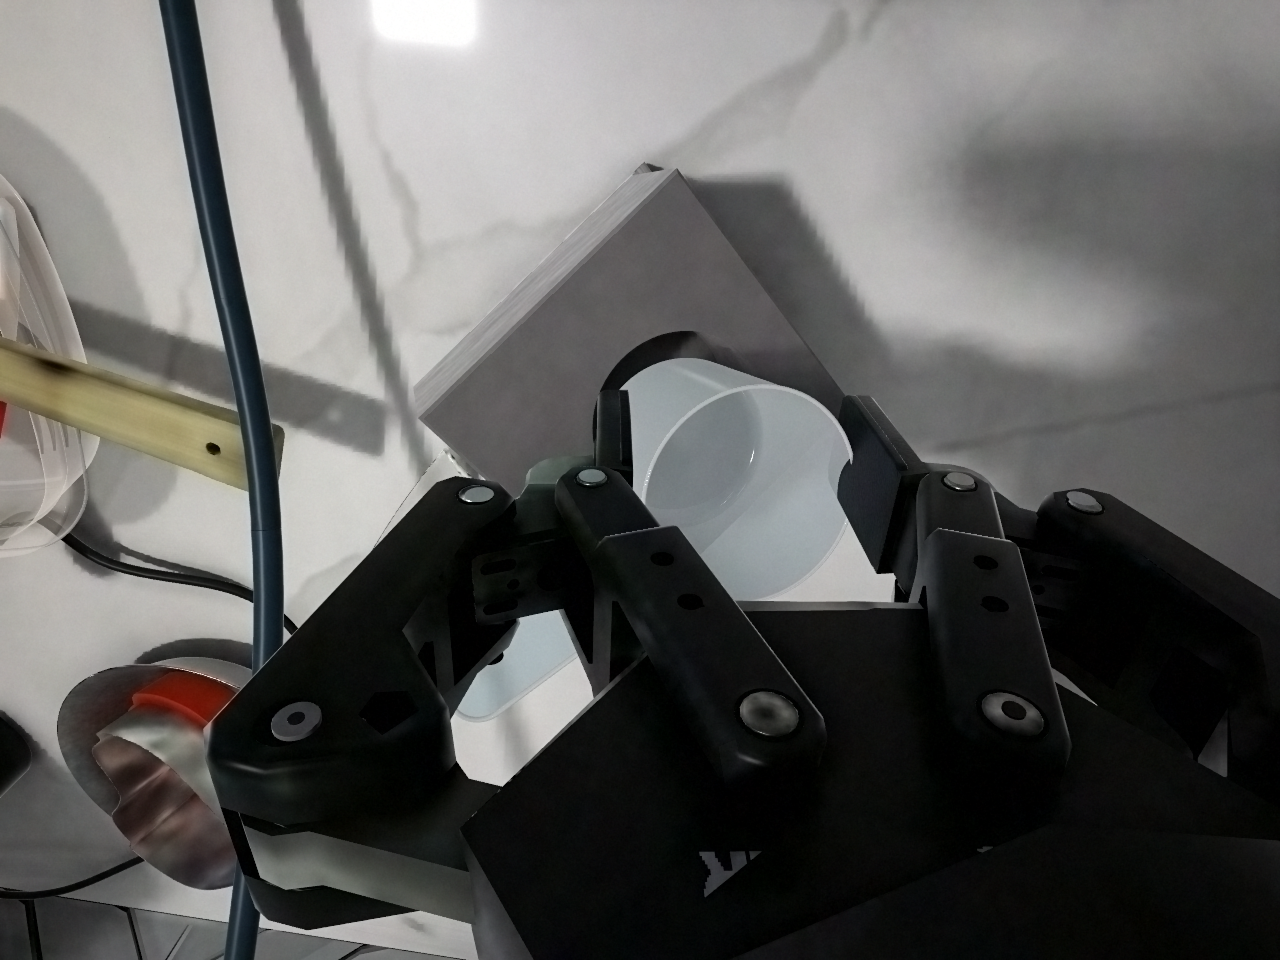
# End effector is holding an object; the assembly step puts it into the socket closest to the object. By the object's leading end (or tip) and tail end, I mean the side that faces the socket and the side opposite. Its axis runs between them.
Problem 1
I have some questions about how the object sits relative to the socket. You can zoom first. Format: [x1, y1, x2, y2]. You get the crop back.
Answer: [440, 150, 860, 570]
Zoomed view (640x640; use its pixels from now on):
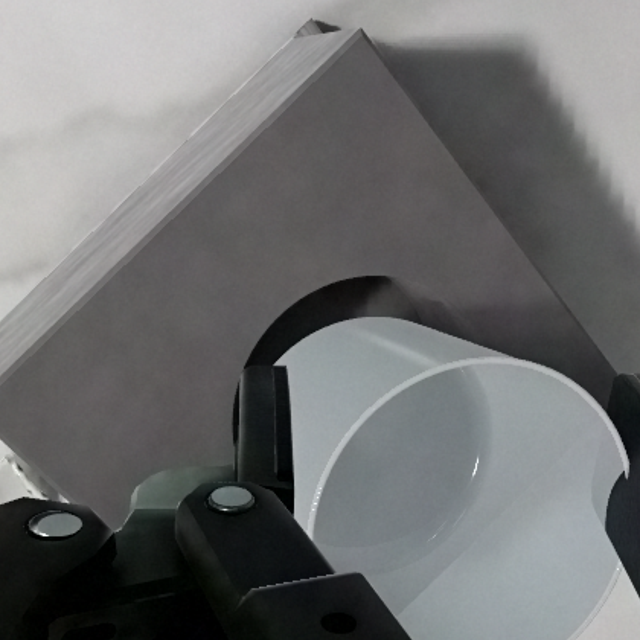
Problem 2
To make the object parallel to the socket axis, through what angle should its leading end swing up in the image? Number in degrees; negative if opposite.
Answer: 1
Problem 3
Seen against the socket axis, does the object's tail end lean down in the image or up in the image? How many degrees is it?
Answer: 1 deg up
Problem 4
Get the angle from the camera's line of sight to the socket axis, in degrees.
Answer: 25
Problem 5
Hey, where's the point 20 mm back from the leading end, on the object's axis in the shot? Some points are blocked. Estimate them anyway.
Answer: [404, 478]
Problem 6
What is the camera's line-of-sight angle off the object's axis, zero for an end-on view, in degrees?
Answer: 24
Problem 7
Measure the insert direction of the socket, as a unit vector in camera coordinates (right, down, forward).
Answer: [-0.30, -0.31, 0.90]
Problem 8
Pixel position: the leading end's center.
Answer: [363, 447]
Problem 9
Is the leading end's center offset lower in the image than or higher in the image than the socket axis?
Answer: Lower
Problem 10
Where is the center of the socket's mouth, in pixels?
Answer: [367, 416]
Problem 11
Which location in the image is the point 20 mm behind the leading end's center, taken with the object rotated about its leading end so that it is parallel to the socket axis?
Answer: [407, 481]
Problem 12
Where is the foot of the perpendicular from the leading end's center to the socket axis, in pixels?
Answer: [370, 418]
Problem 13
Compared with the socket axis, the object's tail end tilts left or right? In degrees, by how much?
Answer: 1 deg left
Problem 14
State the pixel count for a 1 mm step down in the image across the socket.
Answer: 5.7
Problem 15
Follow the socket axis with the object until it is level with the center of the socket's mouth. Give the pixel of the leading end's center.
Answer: [360, 444]
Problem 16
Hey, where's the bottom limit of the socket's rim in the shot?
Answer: [365, 546]
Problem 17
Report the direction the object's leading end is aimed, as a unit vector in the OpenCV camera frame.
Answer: [-0.27, -0.29, 0.92]
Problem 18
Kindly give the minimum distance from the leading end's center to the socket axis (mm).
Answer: 5.1
